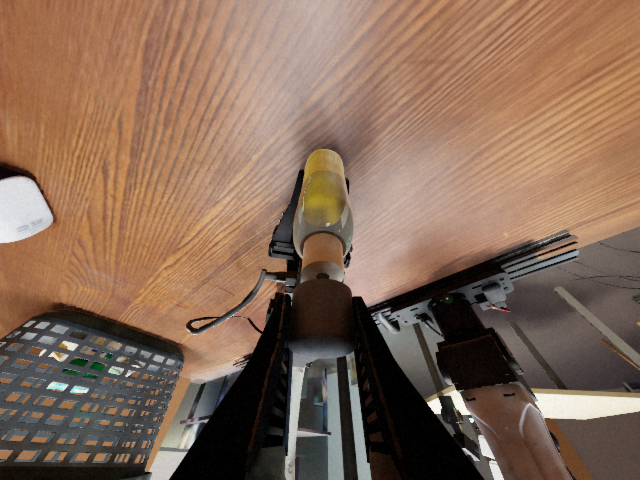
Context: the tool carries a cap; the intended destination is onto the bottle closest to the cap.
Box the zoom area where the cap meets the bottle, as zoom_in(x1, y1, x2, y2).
zoom_in(250, 250, 380, 380)
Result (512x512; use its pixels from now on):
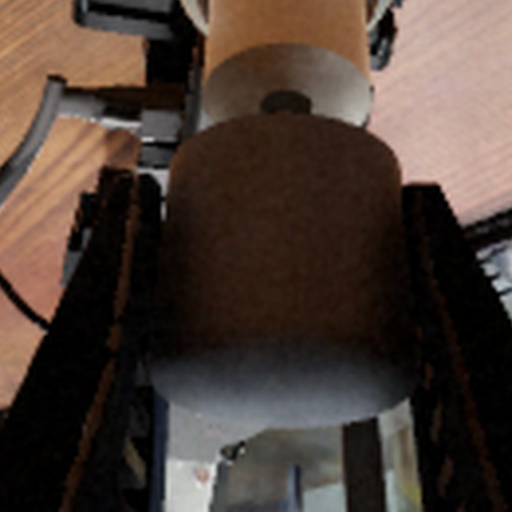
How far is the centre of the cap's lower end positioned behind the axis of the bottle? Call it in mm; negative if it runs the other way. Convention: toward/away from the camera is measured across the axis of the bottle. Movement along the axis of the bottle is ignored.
-1
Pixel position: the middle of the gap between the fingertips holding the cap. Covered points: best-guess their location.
[285, 206]
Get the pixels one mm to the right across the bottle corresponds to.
6.5
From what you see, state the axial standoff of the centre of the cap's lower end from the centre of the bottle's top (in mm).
13 mm
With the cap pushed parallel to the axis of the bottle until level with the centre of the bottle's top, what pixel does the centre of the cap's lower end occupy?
[285, 103]
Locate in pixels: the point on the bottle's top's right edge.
[373, 107]
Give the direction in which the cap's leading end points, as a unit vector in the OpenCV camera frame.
[0.01, -0.69, 0.73]
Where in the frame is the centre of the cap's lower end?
[284, 180]
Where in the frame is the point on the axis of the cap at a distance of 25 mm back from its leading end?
[284, 377]
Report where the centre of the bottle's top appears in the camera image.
[286, 106]
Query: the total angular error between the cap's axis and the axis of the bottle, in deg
3°
